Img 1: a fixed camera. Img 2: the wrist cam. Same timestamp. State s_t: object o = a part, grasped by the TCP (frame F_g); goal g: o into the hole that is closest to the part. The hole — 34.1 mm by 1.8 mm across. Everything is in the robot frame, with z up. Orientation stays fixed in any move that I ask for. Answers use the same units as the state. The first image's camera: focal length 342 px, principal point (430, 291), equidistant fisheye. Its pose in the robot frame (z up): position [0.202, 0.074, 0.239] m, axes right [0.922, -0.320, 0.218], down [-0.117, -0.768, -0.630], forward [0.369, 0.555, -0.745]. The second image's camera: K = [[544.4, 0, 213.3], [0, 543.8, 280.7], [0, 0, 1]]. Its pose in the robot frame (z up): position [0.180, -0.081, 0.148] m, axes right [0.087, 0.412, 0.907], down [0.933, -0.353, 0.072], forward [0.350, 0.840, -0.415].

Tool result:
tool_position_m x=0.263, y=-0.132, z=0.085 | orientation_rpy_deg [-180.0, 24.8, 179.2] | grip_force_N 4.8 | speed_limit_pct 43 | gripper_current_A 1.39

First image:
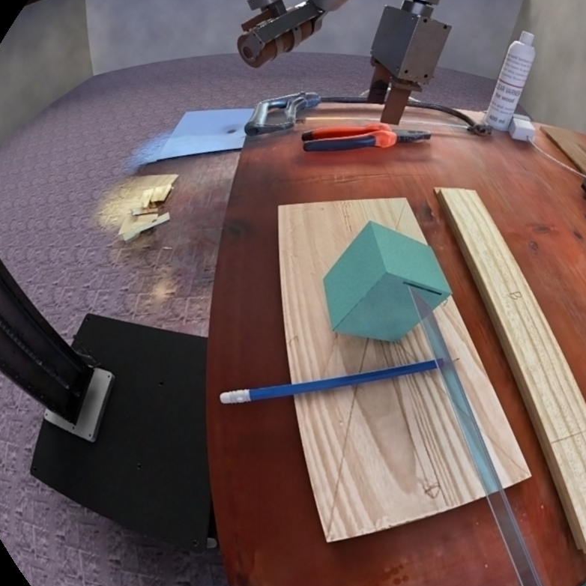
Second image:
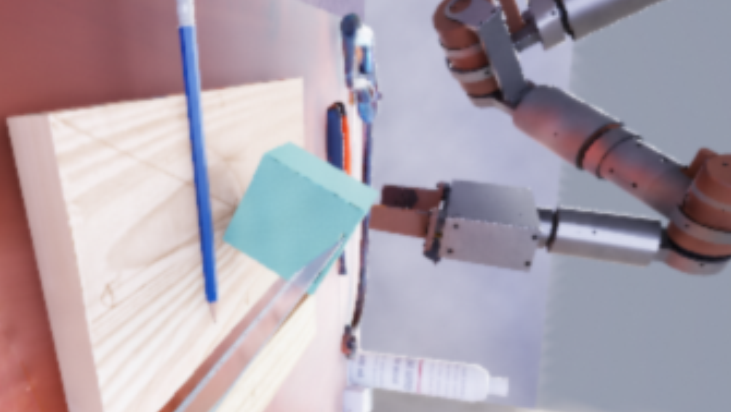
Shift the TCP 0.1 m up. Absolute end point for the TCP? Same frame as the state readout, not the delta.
x=0.263, y=-0.132, z=0.185
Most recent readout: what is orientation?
[-180.0, 24.8, 179.2]
